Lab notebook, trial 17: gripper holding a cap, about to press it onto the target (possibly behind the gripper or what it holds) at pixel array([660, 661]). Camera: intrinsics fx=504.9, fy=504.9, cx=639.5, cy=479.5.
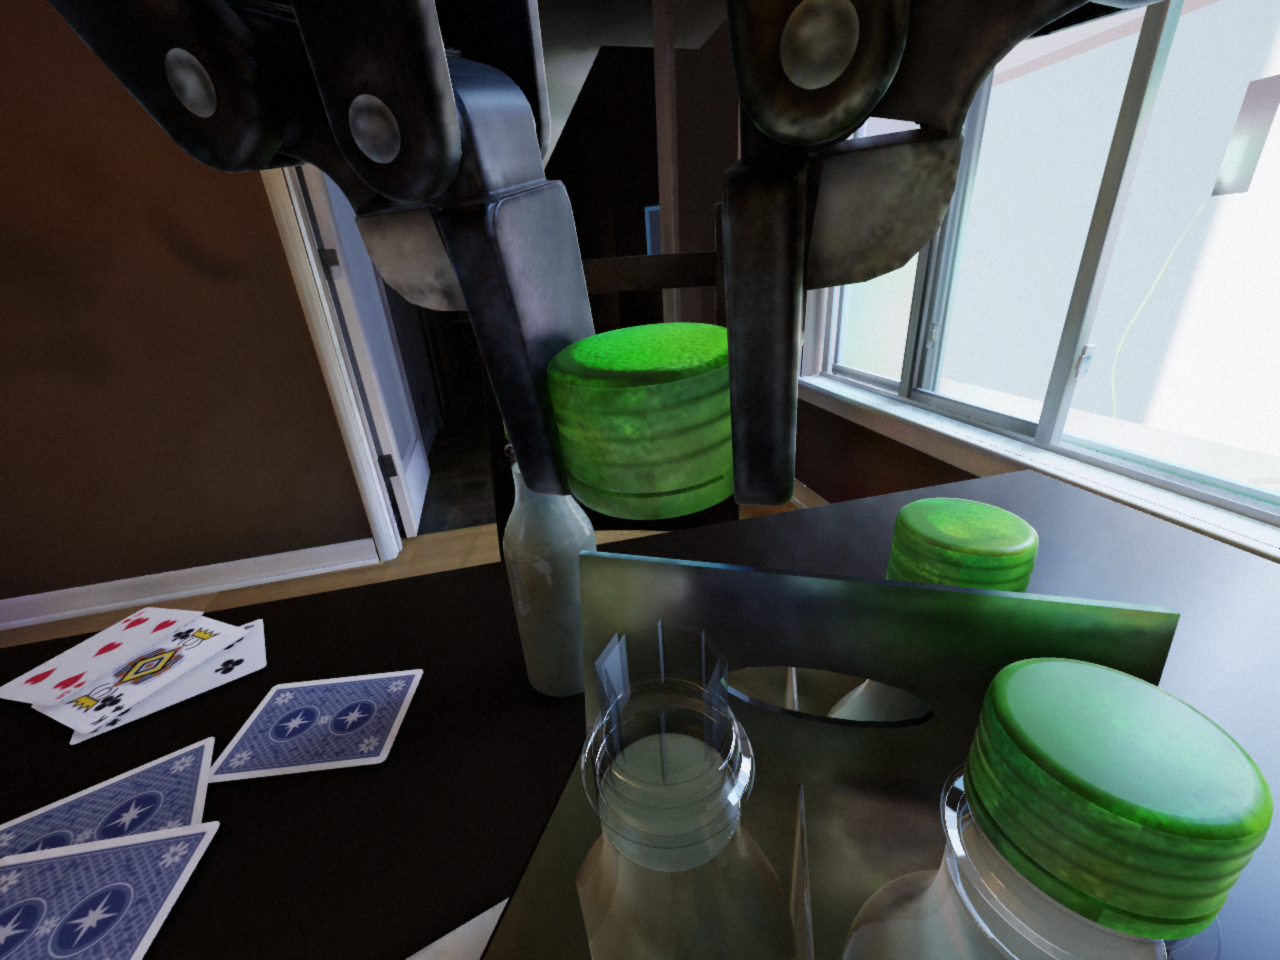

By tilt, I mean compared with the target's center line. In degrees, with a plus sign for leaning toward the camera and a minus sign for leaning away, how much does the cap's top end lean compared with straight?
+7°
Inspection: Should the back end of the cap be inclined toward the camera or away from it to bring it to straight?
The back end should be inclined 7° away from the camera.
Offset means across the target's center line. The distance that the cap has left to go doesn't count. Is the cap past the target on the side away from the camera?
Yes
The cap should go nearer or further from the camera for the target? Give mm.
Nearer, 5.8 mm.
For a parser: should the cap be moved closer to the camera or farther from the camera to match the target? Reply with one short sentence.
It should be moved closer to the camera.
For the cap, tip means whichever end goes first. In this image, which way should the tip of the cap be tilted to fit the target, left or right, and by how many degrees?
Left, 3 degrees
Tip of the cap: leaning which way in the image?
Right
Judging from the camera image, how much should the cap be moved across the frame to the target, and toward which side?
1.5 mm toward the left
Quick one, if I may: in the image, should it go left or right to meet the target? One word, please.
left
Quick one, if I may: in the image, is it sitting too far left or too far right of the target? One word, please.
right
